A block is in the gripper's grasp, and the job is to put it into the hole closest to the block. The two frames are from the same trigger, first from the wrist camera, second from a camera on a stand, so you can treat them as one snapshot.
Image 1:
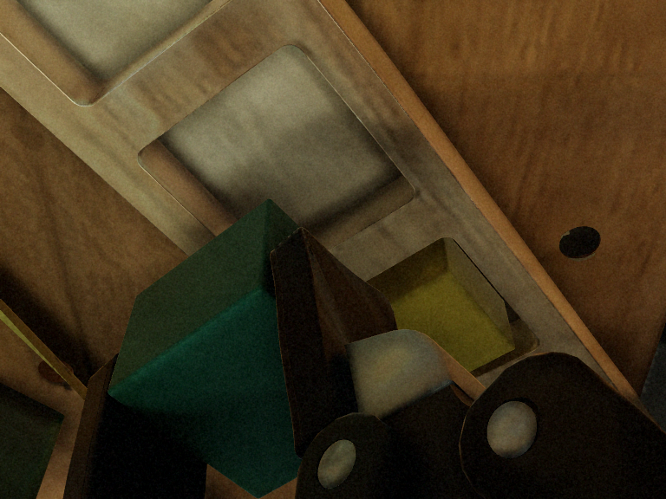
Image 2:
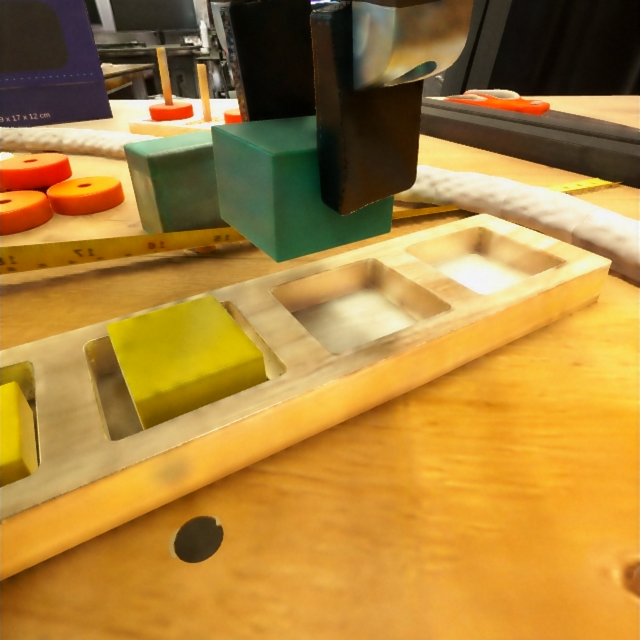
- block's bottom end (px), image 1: (267, 306)
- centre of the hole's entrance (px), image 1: (278, 176)
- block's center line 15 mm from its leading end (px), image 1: (261, 365)
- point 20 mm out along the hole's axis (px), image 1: (273, 239)
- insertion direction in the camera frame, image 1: [-0.01, -0.61, 0.80]
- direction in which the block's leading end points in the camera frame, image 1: [-0.01, -0.57, 0.82]
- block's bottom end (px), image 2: (303, 226)
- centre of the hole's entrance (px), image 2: (356, 297)
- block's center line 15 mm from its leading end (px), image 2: (303, 168)
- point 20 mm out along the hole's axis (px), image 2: (358, 232)
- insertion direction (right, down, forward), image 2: [0.02, 0.83, 0.56]
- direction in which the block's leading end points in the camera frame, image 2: [-0.02, 0.83, 0.56]
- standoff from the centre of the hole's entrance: 20.6 mm
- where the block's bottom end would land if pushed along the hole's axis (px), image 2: (306, 292)
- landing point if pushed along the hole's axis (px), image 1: (272, 238)

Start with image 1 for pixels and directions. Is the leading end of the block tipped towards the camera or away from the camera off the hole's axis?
away

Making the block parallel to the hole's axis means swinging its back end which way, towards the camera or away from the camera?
away

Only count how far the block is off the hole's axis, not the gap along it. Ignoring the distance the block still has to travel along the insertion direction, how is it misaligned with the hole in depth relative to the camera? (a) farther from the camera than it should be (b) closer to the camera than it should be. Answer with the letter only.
a

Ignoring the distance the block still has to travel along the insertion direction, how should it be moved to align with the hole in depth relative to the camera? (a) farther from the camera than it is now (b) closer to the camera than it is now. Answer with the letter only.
b

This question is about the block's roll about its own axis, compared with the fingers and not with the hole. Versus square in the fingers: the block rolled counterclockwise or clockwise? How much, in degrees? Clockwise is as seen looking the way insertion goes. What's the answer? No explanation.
1° counterclockwise

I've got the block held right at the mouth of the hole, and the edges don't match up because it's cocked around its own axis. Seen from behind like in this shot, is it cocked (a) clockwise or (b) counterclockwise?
b

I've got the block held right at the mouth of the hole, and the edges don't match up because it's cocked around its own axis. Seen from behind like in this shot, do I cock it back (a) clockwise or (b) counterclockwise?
a

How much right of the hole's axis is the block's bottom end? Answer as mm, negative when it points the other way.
-0.2

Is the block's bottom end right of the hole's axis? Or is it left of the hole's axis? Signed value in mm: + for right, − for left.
-0.2

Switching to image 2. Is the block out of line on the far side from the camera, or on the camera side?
On the far side from the camera, 3.0 mm.

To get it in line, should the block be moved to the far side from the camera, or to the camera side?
To the camera side, 3.0 mm.
